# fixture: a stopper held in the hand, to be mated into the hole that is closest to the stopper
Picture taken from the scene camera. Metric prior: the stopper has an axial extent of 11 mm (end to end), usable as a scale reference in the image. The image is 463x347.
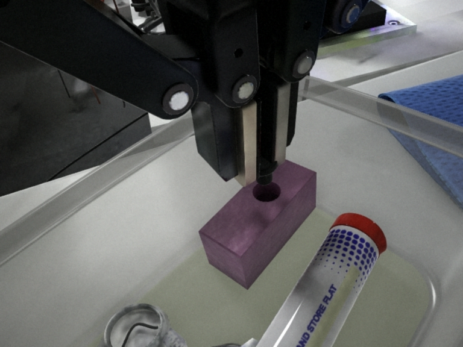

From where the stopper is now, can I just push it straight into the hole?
Not yet. Swing the stopper's rear end 3 degrees farther from the camera, pivoting on its bottom. Move the stopper 4 mm farther from the camera. Then slide it straight in.
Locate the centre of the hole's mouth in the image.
[266, 191]
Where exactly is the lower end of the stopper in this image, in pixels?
[264, 180]
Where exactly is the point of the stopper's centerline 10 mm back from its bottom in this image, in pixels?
[261, 161]
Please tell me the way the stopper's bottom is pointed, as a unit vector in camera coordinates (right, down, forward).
[0.16, 0.67, 0.73]
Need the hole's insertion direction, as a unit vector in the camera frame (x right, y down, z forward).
[0.14, 0.71, 0.69]
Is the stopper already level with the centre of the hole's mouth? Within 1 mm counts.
No
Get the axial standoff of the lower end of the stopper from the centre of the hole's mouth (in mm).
10 mm
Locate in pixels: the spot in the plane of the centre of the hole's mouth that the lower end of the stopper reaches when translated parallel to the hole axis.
[266, 198]
